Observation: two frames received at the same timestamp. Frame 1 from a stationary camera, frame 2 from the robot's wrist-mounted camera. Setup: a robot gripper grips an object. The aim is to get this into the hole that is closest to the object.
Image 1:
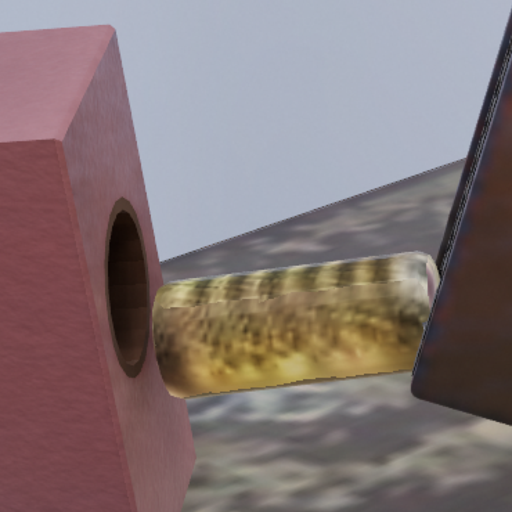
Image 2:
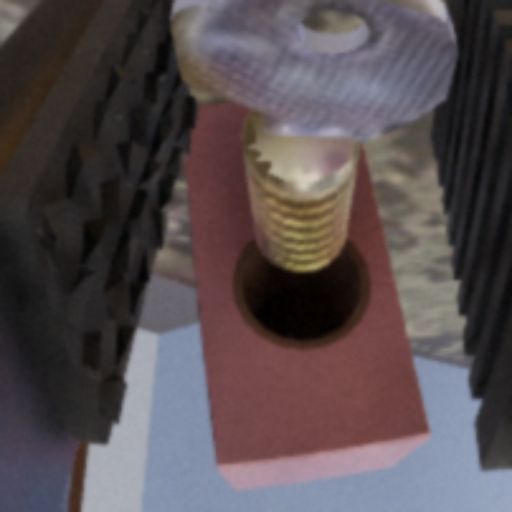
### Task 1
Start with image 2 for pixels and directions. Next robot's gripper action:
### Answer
Tilt the object's back end 3 degrees away from the camera, pivoting on its leading end. Shift the object 6.4 mm towards the camera. Then push it straight in.
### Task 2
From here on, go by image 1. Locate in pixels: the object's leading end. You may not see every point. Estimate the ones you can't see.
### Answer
(162, 342)
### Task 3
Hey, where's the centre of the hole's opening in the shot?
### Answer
(128, 287)
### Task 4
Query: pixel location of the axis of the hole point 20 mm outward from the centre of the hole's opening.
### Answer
(317, 276)
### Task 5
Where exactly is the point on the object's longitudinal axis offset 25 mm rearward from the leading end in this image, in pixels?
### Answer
(397, 313)
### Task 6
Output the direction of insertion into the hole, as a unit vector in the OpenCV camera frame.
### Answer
[-0.99, 0.07, 0.12]
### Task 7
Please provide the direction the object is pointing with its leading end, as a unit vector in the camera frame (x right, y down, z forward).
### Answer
[-0.98, 0.13, 0.12]
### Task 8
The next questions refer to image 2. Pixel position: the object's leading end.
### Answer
(300, 232)
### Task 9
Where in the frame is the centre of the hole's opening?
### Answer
(301, 283)
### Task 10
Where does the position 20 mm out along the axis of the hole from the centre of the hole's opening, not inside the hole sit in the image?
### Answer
(306, 222)
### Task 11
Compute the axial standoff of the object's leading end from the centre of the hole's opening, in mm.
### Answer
2.7 mm
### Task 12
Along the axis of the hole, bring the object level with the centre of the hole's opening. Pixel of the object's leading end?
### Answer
(300, 240)
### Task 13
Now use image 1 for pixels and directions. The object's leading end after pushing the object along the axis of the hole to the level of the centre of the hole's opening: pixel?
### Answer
(137, 343)
